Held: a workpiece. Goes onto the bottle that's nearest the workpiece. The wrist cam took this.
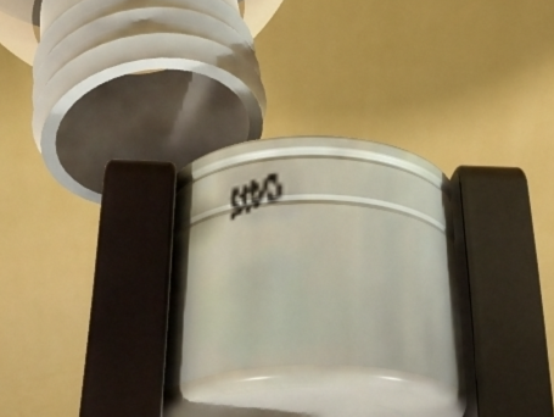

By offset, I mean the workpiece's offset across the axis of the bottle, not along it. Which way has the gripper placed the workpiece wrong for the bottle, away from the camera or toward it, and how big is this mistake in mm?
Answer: Away from the camera, 5.1 mm.
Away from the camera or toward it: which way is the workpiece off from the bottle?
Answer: away
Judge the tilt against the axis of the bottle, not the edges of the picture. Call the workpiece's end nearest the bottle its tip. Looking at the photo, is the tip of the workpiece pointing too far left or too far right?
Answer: It's pointing too far right.
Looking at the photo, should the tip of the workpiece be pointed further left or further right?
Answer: It should be pointed further left.
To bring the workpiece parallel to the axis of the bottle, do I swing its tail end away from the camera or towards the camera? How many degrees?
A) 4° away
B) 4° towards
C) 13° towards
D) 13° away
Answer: C
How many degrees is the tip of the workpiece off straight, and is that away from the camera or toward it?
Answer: 13°, toward the camera
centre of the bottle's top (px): (154, 138)
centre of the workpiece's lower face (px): (309, 200)
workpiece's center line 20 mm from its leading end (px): (311, 388)
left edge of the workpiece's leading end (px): (166, 202)
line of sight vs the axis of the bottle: 48°
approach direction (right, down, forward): [-0.21, -0.61, 0.76]
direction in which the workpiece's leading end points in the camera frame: [-0.01, -0.79, 0.61]
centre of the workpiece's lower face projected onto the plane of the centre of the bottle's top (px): (294, 139)
